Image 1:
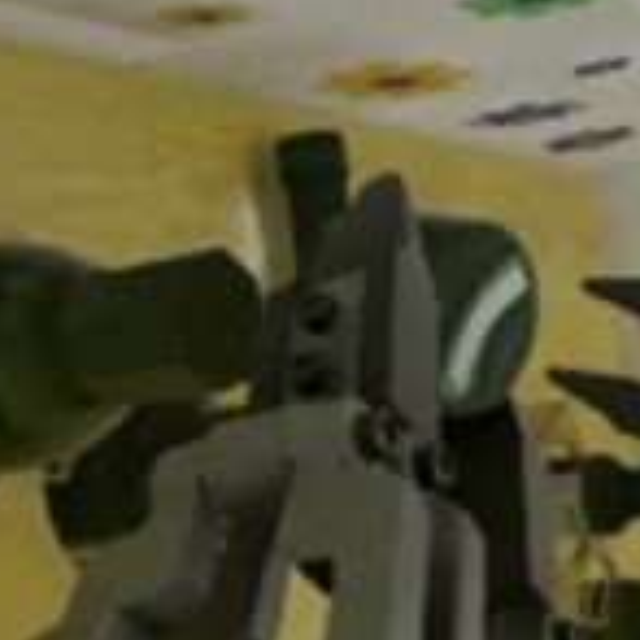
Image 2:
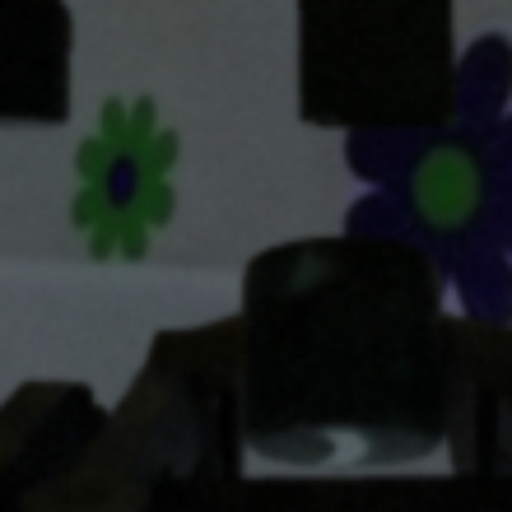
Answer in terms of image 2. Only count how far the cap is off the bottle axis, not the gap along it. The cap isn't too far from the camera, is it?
Yes, it is.

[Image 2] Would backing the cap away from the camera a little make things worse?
Yes

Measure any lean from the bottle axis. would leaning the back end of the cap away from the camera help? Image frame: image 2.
yes

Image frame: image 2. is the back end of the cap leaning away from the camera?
no

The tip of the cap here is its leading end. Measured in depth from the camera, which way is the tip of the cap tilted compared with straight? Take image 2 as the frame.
Away from the camera

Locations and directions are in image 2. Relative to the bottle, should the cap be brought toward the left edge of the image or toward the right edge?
It should be brought toward the right edge.

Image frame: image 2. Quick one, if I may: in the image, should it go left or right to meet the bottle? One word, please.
right
